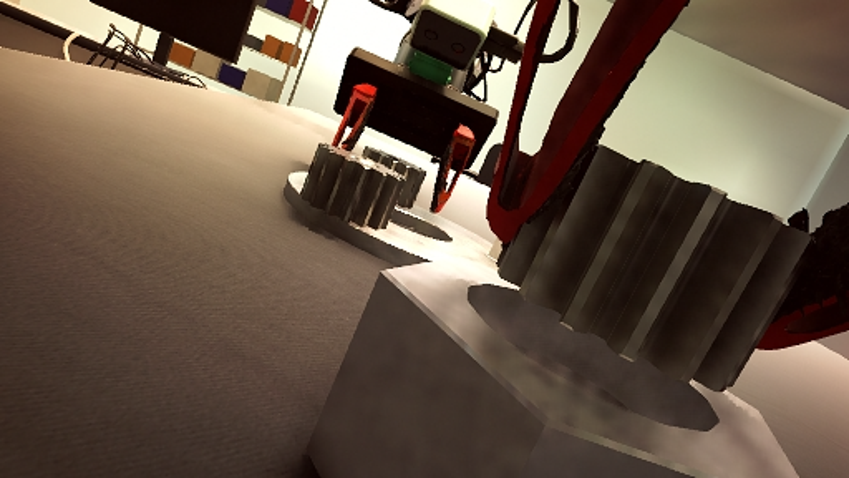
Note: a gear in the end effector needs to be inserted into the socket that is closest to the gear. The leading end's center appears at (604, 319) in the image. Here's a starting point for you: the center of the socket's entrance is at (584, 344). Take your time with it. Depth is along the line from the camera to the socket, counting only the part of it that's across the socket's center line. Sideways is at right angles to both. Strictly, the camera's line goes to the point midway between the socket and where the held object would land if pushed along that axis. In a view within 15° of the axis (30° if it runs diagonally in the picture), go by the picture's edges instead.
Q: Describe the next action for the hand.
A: Move the gear 1 mm left and 4 mm toward the camera. Then guide it straight in.
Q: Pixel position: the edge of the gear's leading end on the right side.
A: (729, 384)
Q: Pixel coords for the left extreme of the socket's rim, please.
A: (472, 284)
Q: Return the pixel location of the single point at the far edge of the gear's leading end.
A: (612, 303)
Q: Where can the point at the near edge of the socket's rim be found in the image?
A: (565, 380)
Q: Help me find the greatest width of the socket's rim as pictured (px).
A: 283 px
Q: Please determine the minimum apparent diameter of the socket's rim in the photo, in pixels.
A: 65 px
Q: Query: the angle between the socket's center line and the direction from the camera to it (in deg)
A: 76°
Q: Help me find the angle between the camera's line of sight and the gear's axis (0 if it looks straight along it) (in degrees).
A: 80°
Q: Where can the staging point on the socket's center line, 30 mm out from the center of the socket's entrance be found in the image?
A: (669, 182)
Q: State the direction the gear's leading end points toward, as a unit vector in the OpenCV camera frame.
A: [-0.40, 0.90, 0.18]
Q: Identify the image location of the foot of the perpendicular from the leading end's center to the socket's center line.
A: (597, 320)
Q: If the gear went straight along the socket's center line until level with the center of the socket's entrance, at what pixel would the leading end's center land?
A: (592, 342)
